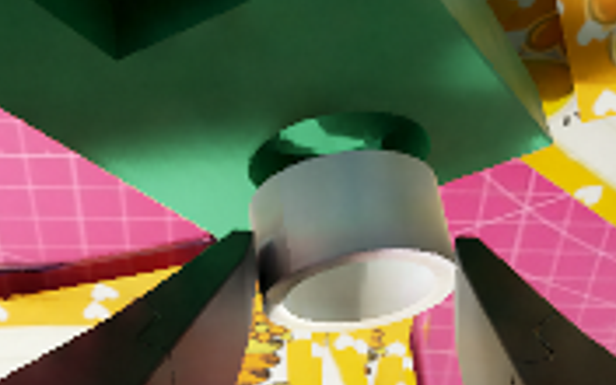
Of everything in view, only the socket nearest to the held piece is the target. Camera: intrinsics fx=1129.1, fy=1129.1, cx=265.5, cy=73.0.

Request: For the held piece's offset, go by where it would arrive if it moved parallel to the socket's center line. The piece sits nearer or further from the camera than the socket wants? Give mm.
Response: Nearer, 3.4 mm.
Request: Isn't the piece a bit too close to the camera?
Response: Yes
